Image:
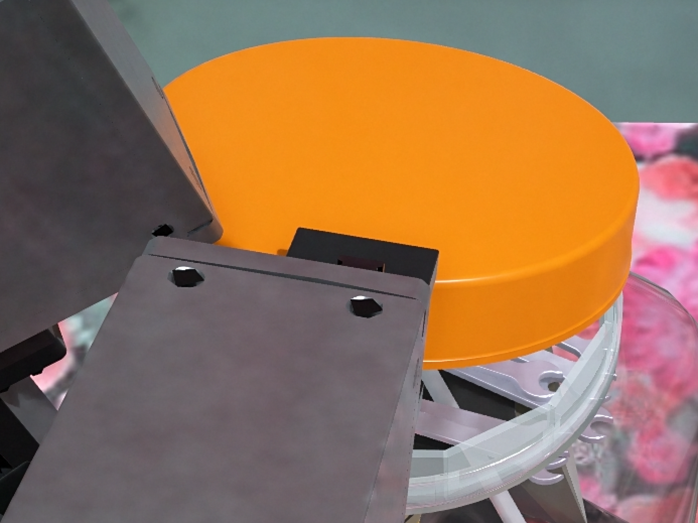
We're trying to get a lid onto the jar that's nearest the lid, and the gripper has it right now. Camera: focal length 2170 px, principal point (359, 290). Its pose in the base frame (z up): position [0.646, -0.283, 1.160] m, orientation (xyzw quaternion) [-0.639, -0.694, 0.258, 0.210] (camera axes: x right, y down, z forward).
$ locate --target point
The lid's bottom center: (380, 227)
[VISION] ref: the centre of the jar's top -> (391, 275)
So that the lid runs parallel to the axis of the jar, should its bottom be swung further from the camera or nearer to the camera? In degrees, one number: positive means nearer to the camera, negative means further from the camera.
-19

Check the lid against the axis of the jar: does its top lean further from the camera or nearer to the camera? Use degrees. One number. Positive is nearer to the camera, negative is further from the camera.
-19

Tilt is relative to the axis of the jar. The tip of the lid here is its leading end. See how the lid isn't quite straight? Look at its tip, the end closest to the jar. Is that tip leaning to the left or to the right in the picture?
Left

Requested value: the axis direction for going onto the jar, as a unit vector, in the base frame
[0.00, 0.00, -1.00]

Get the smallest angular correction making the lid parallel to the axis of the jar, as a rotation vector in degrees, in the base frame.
[5, 19, 0]

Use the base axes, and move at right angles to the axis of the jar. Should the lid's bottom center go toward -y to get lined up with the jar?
No

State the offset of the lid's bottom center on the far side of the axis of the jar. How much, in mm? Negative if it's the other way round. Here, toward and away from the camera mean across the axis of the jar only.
-1.6

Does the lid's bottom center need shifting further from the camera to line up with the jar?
Yes

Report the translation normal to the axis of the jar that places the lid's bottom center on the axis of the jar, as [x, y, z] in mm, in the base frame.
[-1.9, 1.8, 0.0]
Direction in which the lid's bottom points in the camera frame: [-0.08, 0.84, 0.53]
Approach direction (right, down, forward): [0.04, 0.63, 0.78]
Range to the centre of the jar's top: 50.9 cm
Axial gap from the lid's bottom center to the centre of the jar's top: 19.6 mm
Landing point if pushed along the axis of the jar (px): (383, 281)
